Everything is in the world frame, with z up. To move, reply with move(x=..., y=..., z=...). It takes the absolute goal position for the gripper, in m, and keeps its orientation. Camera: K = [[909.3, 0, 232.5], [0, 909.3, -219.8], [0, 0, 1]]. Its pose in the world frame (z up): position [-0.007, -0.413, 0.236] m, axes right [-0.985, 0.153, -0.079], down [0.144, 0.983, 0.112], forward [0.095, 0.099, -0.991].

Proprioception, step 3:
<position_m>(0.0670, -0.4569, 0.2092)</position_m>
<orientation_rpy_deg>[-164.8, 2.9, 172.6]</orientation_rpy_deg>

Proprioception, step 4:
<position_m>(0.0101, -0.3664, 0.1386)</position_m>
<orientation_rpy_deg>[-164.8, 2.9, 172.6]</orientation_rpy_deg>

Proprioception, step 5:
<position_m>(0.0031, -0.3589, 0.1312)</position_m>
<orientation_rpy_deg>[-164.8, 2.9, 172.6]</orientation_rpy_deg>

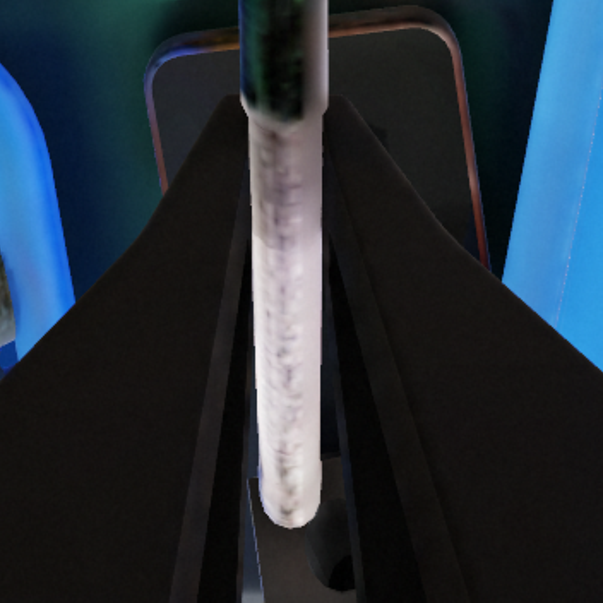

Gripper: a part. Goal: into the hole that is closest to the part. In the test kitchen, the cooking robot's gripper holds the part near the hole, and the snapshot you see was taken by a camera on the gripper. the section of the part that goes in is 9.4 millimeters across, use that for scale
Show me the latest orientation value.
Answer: [-164.8, 2.9, 172.6]
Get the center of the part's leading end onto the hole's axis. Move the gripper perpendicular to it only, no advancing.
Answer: move(x=-0.0031, y=-0.3569, z=0.1344)
